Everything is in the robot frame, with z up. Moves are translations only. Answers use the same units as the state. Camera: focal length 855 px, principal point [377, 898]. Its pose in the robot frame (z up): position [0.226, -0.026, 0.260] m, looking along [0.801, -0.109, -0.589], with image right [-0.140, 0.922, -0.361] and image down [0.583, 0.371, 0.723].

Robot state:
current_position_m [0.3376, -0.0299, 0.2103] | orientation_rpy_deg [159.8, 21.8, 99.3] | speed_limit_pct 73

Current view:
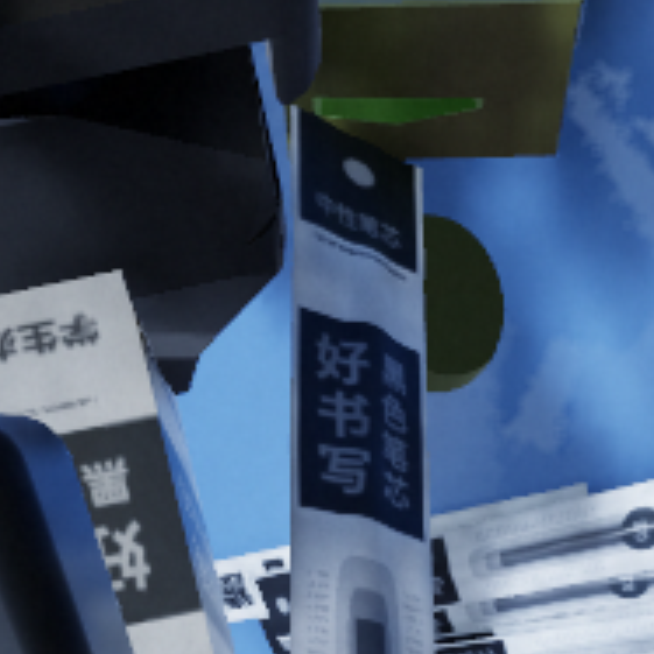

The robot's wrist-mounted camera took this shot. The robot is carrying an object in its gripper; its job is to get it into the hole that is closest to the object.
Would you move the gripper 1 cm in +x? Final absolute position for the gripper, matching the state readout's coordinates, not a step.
[0.3476, -0.0299, 0.2103]

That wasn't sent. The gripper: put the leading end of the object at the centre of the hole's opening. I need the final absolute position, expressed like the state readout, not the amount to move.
[0.3343, -0.0260, 0.2017]
